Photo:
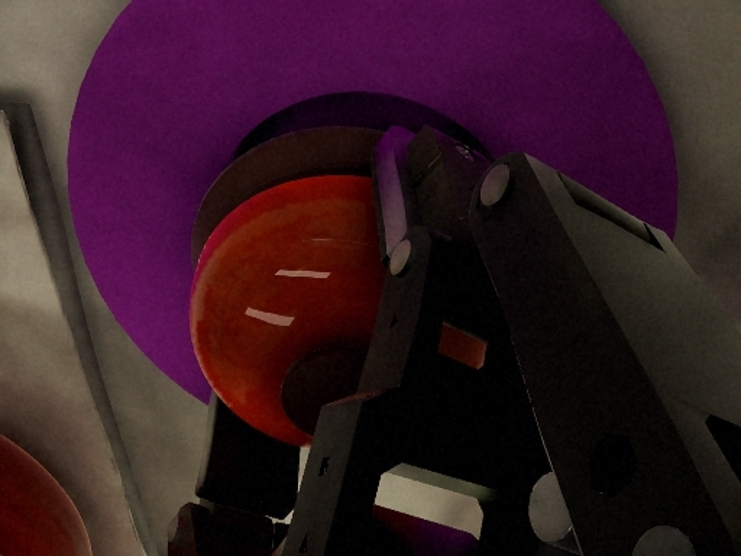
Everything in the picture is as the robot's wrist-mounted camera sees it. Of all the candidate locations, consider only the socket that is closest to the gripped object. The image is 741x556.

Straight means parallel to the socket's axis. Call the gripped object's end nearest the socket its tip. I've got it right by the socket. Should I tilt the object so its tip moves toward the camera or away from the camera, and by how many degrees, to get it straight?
Tip away from the camera, 4°

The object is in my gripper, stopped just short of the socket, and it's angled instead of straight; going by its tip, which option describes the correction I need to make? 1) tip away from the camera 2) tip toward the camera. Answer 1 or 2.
1

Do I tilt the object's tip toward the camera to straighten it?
No.

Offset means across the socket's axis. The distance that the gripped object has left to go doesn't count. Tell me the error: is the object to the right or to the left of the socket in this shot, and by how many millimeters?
To the left, 3 millimeters

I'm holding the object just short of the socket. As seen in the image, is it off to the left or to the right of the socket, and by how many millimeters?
To the left, 3 mm

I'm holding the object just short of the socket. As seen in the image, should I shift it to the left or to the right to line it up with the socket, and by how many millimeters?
To the right, 3 mm

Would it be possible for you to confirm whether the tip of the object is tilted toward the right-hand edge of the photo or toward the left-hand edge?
It is tilted toward the left-hand edge.

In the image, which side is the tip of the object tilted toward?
Left

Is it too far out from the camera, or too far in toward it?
Too far out from the camera, 4 mm.

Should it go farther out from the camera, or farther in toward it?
Farther in toward the camera, 4 mm.

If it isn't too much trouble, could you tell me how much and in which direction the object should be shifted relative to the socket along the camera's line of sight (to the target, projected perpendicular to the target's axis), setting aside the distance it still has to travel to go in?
4 mm toward the camera
